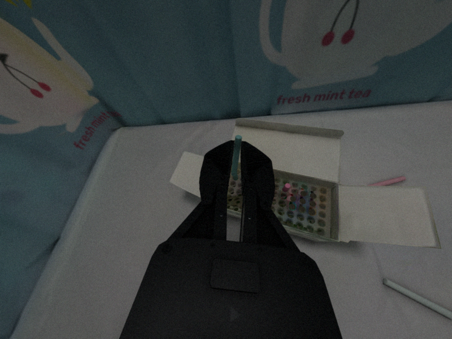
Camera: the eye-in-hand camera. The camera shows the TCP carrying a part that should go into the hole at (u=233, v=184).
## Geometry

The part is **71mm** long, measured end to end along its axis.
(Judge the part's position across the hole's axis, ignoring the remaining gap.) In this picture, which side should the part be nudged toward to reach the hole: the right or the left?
It should be nudged toward the left.
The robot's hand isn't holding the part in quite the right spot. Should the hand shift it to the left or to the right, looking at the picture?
It should shift it to the left.
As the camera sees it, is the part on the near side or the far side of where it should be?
the far side
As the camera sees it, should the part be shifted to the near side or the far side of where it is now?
the near side
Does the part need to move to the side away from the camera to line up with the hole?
No
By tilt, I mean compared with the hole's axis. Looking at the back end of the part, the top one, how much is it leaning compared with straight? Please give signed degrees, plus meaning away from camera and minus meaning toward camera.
+13°
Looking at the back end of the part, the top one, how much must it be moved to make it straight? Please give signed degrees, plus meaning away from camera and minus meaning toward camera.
-13°
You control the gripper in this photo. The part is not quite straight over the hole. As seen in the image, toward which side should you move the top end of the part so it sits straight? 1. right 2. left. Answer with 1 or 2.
2
